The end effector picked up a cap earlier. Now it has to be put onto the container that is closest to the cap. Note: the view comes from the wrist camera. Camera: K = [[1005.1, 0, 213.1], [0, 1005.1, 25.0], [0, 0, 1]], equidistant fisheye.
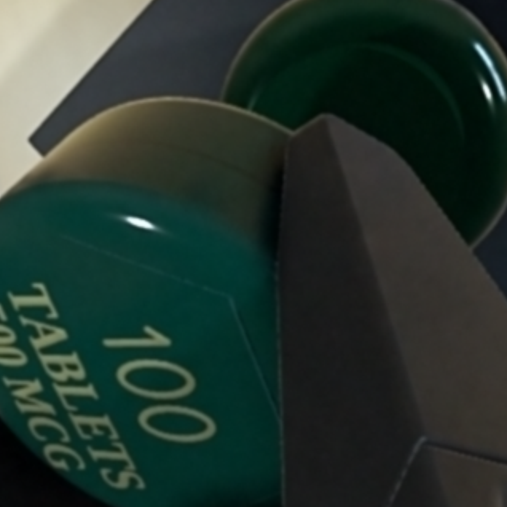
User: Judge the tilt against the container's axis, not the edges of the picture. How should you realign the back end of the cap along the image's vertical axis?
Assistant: Tilt it up
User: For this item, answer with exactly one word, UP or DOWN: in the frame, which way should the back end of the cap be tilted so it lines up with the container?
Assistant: UP
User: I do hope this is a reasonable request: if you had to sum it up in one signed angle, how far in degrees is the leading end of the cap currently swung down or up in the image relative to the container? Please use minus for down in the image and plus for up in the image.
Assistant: +21.1°
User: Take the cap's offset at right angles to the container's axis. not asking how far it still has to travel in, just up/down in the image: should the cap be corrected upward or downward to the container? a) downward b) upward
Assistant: b
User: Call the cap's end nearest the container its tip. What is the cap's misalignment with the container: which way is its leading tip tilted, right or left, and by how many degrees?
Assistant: Right, 9.4 degrees
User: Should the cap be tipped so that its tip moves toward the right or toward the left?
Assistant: Its tip should move toward the left.
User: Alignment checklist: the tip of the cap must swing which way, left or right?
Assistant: left
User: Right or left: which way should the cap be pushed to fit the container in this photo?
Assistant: It should be pushed to the right.
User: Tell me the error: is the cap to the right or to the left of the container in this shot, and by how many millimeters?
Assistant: To the left, 8.5 millimeters
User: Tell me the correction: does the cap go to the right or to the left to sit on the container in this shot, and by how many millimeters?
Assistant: To the right, 8.5 millimeters
